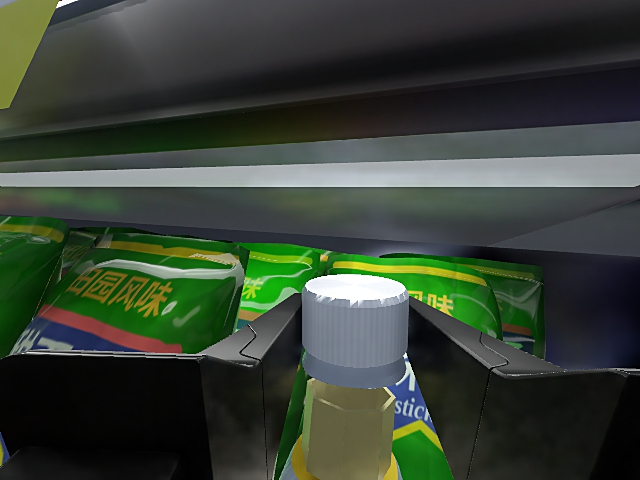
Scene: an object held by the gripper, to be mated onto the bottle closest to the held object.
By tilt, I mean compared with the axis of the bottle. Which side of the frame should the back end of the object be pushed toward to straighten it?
Right
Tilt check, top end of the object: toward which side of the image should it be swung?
Right
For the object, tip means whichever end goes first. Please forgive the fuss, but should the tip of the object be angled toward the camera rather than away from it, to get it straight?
Yes
